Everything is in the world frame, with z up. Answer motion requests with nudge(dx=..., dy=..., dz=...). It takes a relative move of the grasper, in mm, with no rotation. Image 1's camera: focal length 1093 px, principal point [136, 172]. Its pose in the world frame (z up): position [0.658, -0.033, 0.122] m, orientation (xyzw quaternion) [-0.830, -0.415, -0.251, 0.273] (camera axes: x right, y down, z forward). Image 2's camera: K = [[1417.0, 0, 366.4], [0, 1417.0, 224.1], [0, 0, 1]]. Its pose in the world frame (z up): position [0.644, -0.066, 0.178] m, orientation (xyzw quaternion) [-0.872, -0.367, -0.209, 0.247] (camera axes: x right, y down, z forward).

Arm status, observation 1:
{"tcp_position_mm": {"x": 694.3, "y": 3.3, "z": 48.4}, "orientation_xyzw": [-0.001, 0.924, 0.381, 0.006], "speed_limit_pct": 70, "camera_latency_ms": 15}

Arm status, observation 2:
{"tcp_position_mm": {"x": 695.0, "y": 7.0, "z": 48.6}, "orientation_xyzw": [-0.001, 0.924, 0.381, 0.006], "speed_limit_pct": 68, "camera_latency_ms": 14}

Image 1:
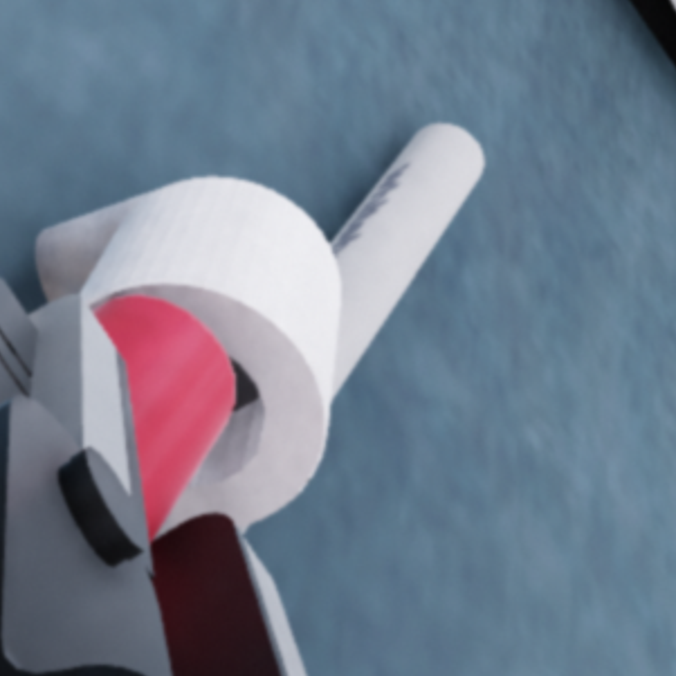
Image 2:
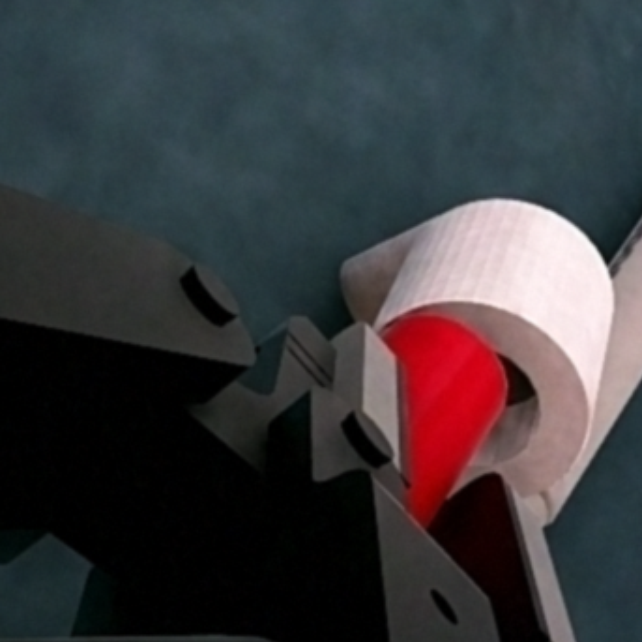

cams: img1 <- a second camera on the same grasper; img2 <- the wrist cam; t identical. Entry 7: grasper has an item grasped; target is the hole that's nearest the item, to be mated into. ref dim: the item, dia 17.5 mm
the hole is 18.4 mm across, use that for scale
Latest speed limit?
68%
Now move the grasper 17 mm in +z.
nudge(dx=0.0, dy=0.0, dz=17.0)
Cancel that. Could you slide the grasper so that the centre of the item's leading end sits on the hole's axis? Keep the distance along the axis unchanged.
nudge(dx=7.1, dy=-1.2, dz=-2.5)
